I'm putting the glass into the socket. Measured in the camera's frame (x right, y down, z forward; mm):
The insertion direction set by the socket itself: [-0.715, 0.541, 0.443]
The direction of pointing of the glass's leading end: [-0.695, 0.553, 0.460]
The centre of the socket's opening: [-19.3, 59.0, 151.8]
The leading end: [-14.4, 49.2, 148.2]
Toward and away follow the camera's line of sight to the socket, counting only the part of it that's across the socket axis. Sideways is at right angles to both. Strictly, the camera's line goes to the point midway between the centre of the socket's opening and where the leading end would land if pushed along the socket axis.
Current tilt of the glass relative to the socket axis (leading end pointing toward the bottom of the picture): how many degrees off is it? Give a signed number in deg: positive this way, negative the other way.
+1
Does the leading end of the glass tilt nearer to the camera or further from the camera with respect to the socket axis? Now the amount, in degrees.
Further, 1°
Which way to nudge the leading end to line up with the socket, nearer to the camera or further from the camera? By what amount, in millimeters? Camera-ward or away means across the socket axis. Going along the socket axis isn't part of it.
0 mm
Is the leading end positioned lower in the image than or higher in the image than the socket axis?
Higher
